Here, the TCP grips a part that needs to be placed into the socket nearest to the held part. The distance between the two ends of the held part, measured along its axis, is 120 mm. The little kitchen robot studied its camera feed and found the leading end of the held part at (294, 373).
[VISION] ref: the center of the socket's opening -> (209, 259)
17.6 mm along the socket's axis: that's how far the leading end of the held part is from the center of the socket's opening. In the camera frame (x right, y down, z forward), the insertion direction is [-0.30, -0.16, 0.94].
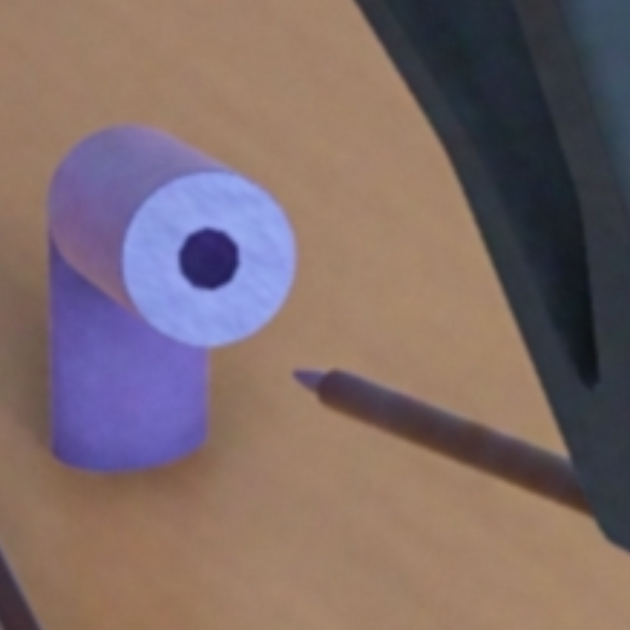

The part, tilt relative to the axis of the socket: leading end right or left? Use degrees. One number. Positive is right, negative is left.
-7
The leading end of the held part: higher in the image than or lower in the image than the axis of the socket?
lower
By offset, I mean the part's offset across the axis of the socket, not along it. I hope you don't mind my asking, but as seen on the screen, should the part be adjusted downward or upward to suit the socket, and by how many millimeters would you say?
Upward, 9 mm
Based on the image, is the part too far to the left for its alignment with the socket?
No
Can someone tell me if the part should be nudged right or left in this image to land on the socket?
It should be nudged left.
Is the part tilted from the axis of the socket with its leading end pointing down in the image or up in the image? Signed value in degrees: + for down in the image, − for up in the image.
1
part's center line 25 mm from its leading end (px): (385, 409)
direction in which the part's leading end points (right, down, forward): [-0.41, -0.14, 0.90]
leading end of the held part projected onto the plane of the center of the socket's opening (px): (255, 345)
